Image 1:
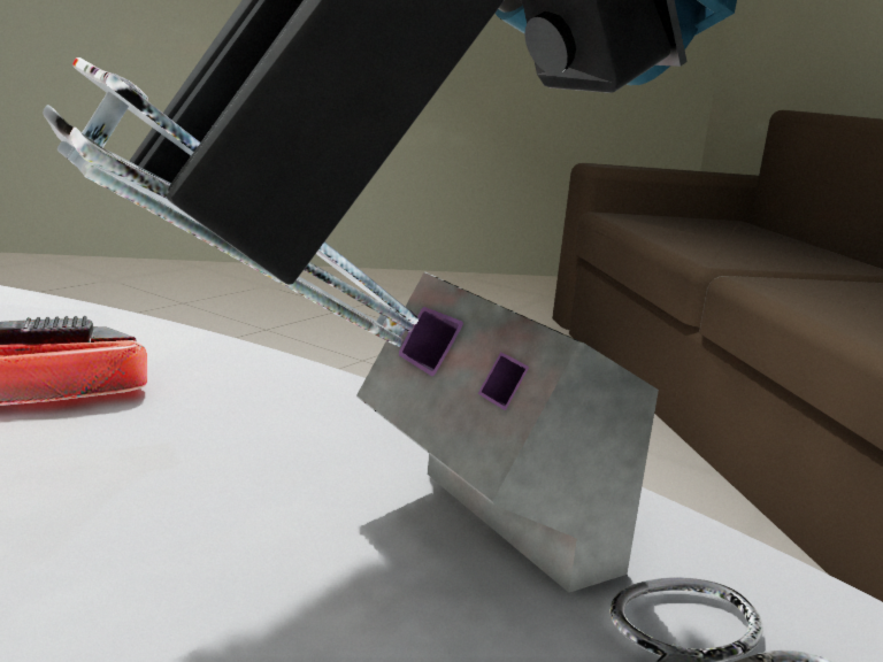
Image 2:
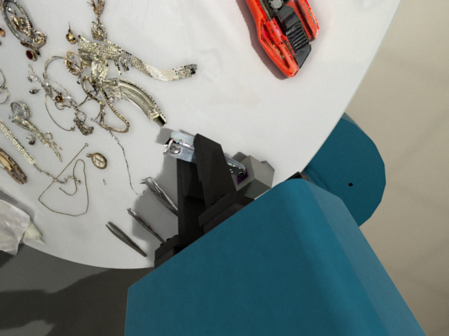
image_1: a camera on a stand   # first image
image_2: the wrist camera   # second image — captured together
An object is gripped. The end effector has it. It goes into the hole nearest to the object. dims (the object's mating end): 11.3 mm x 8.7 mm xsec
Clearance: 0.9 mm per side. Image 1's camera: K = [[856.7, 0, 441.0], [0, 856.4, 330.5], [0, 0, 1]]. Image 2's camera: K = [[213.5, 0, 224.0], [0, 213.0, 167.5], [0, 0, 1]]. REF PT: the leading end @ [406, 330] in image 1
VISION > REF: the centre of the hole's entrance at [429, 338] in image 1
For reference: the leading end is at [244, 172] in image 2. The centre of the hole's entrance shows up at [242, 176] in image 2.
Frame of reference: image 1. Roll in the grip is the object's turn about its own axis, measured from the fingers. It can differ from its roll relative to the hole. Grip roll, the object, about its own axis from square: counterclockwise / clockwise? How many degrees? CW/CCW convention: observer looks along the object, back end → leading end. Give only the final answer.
clockwise, 5°

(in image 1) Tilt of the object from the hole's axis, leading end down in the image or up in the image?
down

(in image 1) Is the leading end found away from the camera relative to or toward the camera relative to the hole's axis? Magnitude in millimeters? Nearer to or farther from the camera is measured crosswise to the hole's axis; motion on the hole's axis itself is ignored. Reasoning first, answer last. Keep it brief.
Image 1: leading end at [406, 330], hole at [429, 338]
Image 2: leading end at [244, 172], hole at [242, 176]
Let g be the gap along the axis, d the offset away from image 1's camera, and s the offset downward in image 1
s ≈ 0.6 mm
In image 1 it looks 4.9 mm out along the axis: 0.81 g + 0.58 d = 4.9
In image 2 it looks 0.5 mm out along the axis: 0.79 g - 0.35 d + 0.5 s = 0.5
Solving: g = 2.5 mm, d = 5.0 mm
So: away, 5.0 mm

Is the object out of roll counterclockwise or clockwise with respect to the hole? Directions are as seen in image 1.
clockwise

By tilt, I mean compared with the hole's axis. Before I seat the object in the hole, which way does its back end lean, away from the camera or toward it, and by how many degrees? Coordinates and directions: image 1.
Toward the camera, by 4 degrees.

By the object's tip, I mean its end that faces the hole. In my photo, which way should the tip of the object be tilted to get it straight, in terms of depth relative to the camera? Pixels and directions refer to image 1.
Toward the camera

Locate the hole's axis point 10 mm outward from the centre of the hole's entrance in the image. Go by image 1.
[392, 318]

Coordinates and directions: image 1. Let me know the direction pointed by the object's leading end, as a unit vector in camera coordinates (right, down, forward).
[0.63, 0.43, 0.65]

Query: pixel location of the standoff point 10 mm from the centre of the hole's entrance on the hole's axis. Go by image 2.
[234, 172]

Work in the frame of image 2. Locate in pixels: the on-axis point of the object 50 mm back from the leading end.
[198, 152]

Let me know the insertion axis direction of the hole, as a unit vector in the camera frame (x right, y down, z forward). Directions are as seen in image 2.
[0.74, 0.41, 0.53]

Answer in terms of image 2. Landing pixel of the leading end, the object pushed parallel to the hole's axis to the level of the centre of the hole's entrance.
[245, 173]

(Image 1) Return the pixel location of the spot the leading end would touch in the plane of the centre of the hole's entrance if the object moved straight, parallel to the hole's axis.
[415, 334]
